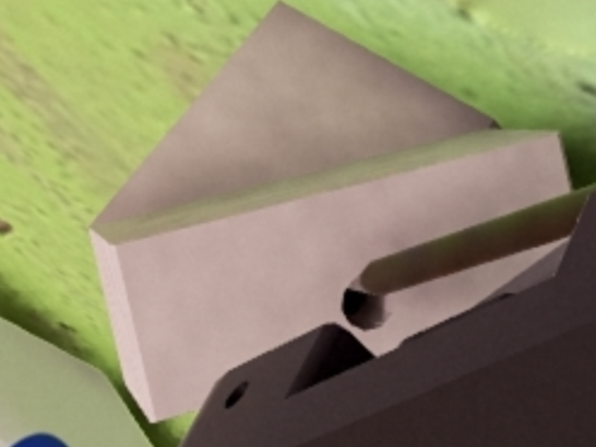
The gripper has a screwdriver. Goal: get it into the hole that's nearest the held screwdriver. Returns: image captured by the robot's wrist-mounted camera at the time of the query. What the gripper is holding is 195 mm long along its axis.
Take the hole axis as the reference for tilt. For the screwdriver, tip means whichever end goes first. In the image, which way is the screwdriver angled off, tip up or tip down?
Tip down

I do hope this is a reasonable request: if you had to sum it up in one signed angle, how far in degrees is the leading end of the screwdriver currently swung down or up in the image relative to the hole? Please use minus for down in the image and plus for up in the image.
-14°

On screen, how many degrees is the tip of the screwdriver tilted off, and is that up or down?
14°, down

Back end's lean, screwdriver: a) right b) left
a

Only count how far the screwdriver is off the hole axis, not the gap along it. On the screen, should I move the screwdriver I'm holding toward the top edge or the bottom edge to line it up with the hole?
bottom

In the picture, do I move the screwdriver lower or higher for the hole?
Move it lower in the picture.

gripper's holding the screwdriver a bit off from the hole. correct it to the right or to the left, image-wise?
to the right

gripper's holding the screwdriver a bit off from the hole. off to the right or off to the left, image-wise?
to the left
